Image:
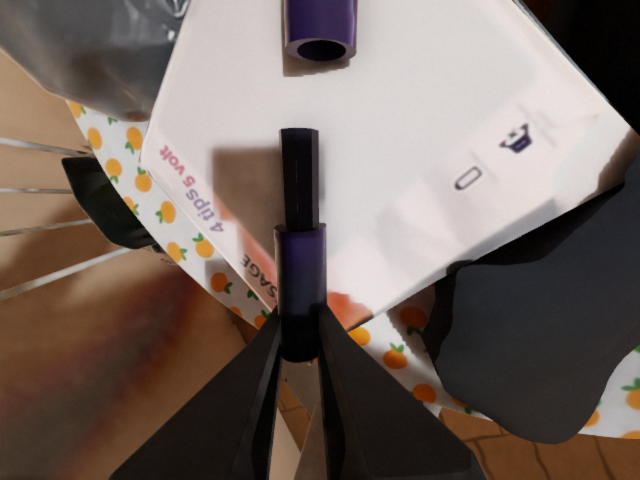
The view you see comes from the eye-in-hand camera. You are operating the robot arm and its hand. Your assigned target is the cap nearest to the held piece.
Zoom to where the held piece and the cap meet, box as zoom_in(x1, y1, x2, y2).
zoom_in(140, 0, 480, 340)
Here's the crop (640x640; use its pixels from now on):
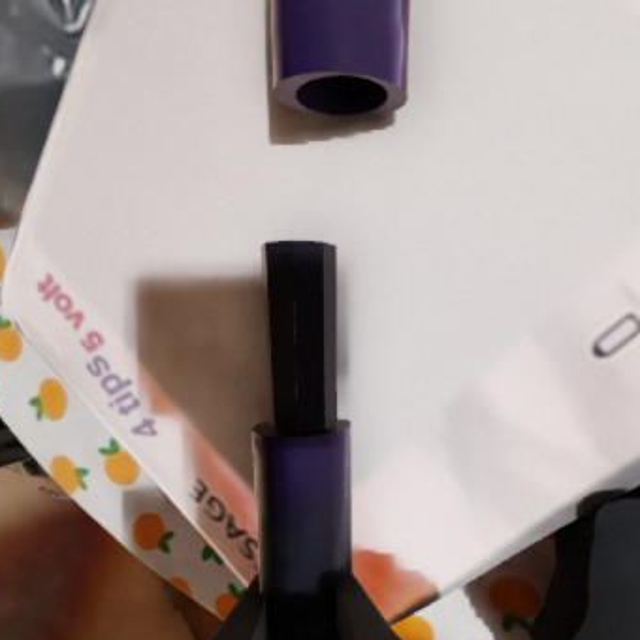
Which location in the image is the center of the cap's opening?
[341, 96]
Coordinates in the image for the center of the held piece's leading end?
[298, 245]
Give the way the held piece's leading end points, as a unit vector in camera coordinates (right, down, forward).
[0.00, -0.95, -0.31]
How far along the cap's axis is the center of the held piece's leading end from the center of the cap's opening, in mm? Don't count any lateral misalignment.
20.9 mm
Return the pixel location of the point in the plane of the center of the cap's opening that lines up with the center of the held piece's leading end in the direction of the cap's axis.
[294, 106]
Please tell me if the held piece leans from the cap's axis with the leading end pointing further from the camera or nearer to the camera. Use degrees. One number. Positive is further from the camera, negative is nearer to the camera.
2
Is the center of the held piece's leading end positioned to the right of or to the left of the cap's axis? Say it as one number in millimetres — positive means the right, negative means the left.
-7.7
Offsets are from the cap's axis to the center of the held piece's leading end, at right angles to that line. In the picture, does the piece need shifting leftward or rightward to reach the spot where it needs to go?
It needs shifting rightward.
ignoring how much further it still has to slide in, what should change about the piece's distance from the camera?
make it closer
